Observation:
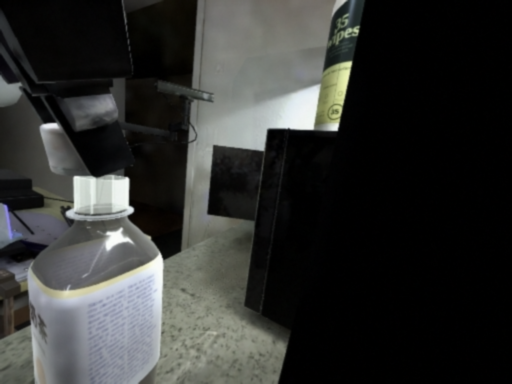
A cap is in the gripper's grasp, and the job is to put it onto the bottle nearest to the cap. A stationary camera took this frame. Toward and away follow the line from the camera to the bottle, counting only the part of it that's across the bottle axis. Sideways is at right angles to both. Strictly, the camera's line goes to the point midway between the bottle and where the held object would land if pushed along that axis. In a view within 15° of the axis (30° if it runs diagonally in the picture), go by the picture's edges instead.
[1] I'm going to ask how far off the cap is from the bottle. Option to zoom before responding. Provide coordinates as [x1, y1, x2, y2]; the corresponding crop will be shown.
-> [0, 80, 160, 240]
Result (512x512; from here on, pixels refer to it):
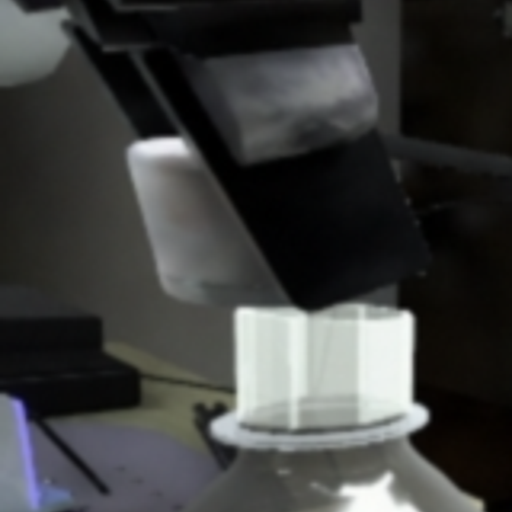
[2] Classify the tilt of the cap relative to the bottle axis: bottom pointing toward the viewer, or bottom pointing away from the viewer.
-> Away
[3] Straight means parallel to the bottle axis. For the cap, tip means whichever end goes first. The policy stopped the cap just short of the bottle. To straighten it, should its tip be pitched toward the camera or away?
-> Its tip should be pitched toward the camera.
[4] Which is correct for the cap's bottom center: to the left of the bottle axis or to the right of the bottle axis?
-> Left
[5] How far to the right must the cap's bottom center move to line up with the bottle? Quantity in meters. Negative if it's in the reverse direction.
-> 0.0057
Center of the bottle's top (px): [331, 311]
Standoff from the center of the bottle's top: 0.0050 m
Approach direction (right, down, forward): [-0.13, 0.98, 0.15]
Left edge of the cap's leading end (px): [161, 284]
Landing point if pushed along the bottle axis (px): [290, 308]
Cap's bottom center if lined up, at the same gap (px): [331, 284]
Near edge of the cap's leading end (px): [291, 309]
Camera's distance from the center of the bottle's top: 14.2 cm
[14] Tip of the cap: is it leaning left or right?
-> Right.
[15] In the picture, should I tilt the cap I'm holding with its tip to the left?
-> Yes
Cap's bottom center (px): [290, 280]
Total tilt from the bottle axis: 13°
